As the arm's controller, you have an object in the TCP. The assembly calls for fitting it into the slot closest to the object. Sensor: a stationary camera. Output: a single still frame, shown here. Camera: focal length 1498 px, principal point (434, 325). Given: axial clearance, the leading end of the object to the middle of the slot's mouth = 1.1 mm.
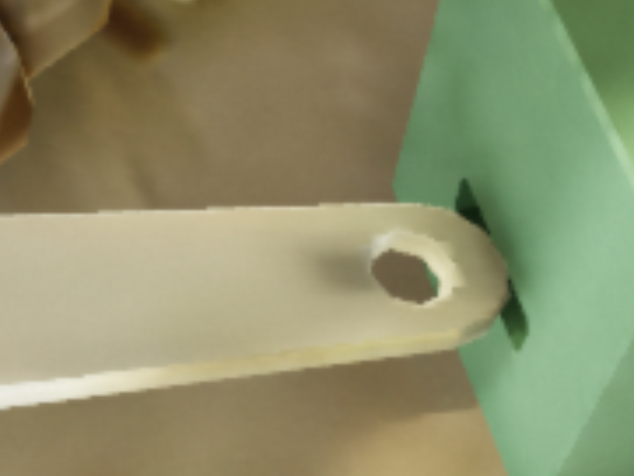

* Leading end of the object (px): (502, 268)
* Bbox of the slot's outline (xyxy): [453, 173, 530, 356]
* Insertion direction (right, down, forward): [0.93, -0.19, 0.33]
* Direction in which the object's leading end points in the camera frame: [0.90, -0.09, 0.43]
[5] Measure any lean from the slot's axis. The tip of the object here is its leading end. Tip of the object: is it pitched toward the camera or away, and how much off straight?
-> Away, 6°
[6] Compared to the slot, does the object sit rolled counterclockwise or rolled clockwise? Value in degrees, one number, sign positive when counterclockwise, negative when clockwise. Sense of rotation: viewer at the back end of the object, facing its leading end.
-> -1
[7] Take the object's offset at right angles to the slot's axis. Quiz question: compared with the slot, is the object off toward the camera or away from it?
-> Toward it
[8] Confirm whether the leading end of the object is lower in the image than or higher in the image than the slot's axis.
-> Lower
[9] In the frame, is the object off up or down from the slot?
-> down
